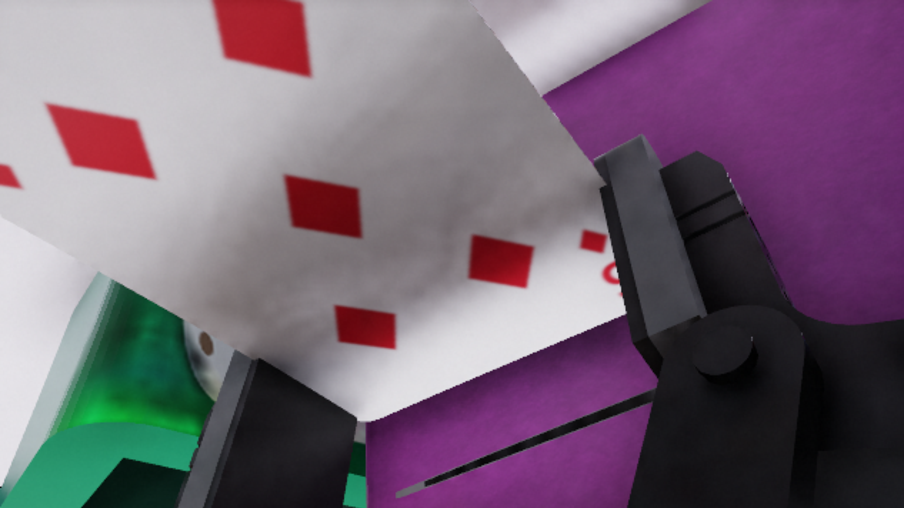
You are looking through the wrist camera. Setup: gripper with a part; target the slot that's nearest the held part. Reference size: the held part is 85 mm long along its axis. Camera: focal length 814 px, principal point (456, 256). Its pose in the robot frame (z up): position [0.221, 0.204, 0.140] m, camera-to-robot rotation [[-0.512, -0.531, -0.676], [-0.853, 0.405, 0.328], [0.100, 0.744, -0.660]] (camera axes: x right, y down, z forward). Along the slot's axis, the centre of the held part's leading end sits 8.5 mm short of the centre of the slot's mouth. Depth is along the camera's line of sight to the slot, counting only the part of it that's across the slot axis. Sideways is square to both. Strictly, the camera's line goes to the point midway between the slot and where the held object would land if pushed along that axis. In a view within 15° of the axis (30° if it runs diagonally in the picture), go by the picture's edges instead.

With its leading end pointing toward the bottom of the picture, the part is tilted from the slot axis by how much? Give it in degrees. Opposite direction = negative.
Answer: 0
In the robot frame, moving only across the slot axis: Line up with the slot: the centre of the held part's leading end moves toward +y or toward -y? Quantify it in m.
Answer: -y, 0.006 m
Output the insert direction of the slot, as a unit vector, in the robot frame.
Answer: [-1.00, -0.04, 0.00]
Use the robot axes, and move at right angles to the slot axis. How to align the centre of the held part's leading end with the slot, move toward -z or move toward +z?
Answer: +z
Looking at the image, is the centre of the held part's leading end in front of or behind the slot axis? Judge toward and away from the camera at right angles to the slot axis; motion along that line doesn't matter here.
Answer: behind
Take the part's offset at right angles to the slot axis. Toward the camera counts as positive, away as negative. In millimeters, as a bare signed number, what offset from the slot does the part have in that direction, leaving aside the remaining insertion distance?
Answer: -11
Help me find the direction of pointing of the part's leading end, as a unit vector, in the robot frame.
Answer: [-1.00, -0.04, -0.02]
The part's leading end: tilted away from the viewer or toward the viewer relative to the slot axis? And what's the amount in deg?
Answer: away, 1°
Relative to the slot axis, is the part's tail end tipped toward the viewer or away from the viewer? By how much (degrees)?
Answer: toward, 1°
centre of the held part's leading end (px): (510, 361)
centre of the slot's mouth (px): (581, 422)
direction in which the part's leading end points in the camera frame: [0.55, 0.50, 0.67]
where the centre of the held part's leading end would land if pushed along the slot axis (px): (537, 384)
